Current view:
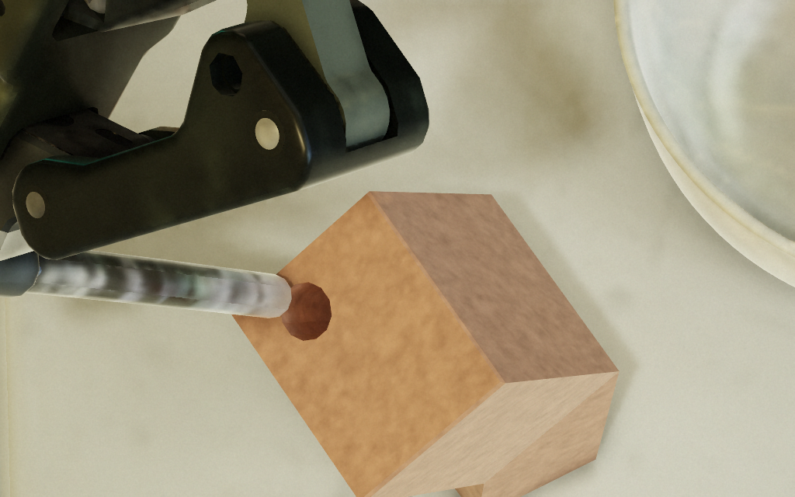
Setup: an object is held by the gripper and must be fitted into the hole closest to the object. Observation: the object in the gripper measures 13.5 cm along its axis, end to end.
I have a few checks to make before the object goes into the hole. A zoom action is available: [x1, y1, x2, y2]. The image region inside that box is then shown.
[160, 190, 370, 400]
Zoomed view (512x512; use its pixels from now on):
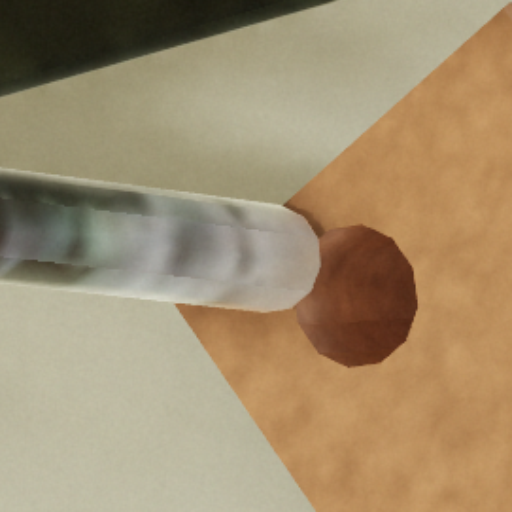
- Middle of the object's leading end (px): [281, 259]
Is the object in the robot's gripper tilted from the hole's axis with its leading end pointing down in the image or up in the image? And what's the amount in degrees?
Down, 4°
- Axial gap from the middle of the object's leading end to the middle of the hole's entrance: 3.7 mm
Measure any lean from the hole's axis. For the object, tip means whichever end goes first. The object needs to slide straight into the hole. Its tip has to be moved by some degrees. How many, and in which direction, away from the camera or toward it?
2 degrees, away from the camera.
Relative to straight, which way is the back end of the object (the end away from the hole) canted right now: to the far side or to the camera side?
Far side
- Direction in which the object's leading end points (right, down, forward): [0.48, 0.07, 0.88]
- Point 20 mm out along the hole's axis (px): [231, 301]
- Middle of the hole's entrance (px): [355, 296]
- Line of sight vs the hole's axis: 28°
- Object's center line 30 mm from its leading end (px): [76, 236]
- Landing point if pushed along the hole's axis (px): [304, 258]
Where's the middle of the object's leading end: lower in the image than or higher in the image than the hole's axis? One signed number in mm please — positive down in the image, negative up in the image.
-3.1
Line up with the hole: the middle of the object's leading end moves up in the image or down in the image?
Down
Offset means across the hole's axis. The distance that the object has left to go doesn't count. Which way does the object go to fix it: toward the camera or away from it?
Toward the camera, 4.4 mm.
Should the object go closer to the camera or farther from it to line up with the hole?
Closer
